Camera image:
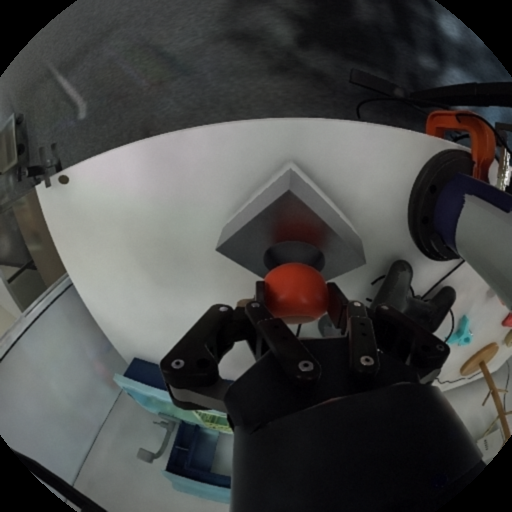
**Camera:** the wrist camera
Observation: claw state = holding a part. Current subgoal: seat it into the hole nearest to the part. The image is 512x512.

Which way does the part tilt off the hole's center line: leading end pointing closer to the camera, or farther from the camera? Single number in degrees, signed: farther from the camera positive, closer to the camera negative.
-9

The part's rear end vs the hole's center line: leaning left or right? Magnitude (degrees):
Right, 6°

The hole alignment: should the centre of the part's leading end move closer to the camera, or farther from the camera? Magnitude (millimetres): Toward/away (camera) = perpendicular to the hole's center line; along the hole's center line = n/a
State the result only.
0 mm

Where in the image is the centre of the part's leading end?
x=292, y=270

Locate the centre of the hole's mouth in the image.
x=294, y=262

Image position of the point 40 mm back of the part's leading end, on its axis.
x=294, y=315

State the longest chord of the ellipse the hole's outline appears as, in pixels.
62 px

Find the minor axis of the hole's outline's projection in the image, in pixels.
38 px

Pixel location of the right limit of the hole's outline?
x=325, y=264

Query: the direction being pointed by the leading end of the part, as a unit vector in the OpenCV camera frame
[0.03, -0.86, 0.50]

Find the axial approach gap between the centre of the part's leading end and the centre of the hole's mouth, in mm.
9 mm

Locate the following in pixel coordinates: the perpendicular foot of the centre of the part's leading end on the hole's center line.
x=293, y=270

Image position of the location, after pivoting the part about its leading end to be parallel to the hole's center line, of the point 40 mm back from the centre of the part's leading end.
x=289, y=313

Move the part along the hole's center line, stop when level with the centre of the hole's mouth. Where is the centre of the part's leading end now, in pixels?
x=293, y=262

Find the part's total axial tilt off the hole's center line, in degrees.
11°
